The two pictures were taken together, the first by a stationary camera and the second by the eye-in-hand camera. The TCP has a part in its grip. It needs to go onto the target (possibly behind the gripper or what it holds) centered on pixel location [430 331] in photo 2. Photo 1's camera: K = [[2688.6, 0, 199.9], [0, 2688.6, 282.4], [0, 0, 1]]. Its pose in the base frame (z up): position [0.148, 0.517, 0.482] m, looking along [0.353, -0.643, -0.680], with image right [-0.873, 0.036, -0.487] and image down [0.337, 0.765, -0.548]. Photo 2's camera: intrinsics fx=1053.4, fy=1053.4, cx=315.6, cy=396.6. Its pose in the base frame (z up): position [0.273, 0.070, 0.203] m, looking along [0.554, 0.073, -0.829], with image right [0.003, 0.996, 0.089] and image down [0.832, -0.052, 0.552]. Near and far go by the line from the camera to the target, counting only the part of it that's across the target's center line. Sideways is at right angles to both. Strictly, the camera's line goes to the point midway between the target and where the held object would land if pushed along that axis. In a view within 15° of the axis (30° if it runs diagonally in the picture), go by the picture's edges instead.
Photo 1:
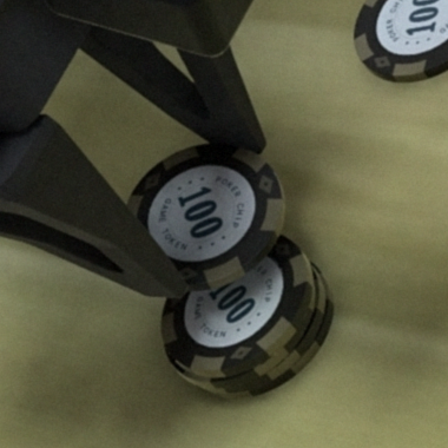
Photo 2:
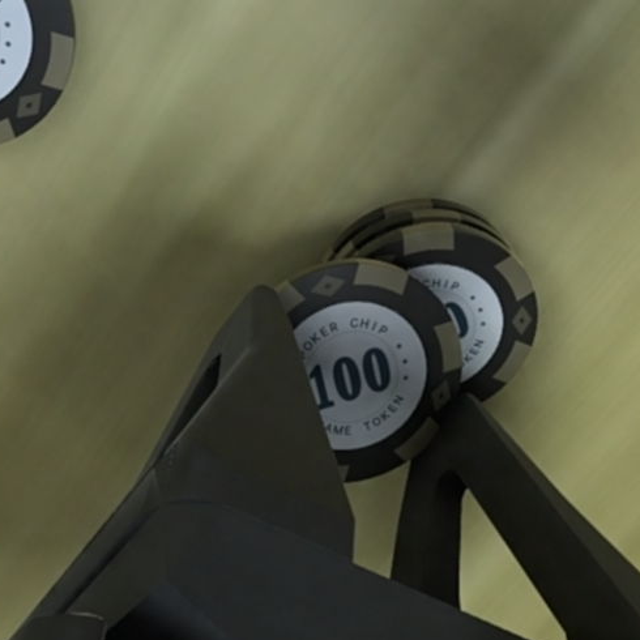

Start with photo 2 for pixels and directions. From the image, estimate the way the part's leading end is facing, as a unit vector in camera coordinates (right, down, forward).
[-0.22, -0.36, 0.91]

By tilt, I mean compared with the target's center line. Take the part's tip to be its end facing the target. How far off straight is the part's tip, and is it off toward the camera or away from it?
9°, away from the camera

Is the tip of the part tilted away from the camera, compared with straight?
Yes

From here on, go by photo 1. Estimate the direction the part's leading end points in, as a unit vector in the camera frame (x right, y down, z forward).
[0.30, 0.50, 0.81]

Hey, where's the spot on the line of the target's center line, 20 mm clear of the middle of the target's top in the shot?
(192, 253)

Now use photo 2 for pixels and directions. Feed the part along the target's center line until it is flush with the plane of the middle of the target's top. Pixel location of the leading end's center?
(339, 337)

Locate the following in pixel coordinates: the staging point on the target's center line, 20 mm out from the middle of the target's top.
(452, 390)

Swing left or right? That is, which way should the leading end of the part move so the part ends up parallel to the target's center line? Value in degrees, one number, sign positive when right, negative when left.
+10

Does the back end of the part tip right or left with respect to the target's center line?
right

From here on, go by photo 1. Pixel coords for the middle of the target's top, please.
(232, 299)

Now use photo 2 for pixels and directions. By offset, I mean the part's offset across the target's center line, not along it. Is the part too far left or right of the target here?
left

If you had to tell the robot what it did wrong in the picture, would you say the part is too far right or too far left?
I'd say it's too far left.

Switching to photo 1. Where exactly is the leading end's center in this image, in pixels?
(205, 219)

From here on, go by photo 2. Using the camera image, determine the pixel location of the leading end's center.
(346, 371)

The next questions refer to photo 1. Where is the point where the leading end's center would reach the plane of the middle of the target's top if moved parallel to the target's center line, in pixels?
(228, 246)

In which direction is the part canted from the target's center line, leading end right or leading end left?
left

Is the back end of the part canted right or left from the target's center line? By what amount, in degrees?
right, 7°

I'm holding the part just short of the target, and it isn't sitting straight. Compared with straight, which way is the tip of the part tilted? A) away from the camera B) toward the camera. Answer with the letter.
A

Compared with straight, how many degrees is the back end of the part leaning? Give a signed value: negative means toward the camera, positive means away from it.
-12°
